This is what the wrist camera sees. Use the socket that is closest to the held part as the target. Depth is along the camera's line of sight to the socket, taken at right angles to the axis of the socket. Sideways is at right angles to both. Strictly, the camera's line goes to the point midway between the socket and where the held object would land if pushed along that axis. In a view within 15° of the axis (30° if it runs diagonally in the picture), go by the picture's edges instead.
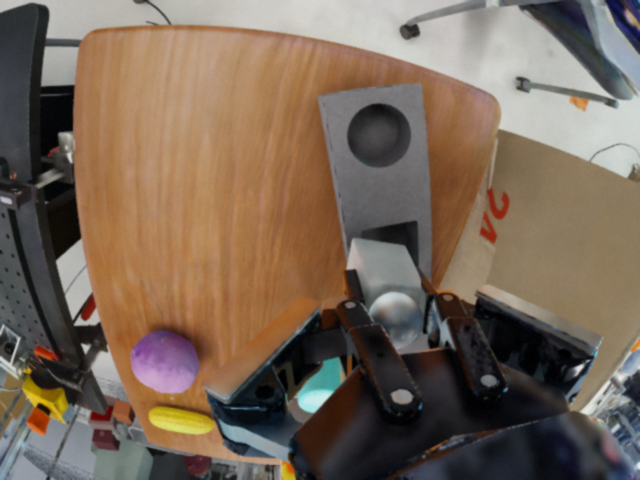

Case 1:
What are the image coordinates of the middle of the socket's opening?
x=391, y=250

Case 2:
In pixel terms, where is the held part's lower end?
x=373, y=266

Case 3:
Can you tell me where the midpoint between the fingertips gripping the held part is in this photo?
x=380, y=283

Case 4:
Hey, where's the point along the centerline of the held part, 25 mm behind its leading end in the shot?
x=380, y=283

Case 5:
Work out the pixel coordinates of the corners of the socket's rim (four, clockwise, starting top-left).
x=360, y=230, x=417, y=220, x=418, y=268, x=366, y=279

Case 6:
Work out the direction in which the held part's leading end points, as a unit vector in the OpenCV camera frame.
[0.01, -0.29, 0.96]

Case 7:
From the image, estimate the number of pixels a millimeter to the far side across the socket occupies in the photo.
1.3

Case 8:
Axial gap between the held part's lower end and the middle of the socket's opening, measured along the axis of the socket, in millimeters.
4.8 mm

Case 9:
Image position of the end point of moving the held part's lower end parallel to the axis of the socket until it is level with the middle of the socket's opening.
x=372, y=262

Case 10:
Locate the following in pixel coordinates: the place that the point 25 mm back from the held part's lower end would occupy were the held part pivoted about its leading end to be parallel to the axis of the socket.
x=382, y=289

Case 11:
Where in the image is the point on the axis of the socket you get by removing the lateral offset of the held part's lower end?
x=393, y=254

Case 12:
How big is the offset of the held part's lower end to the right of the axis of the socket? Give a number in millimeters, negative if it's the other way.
-14.9

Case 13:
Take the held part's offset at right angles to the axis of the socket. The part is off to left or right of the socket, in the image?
Left

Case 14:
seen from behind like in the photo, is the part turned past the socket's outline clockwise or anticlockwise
clockwise

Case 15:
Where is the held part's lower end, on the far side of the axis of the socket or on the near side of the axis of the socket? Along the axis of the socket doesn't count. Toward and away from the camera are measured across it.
Far side

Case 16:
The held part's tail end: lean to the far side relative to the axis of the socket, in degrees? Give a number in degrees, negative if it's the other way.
-10
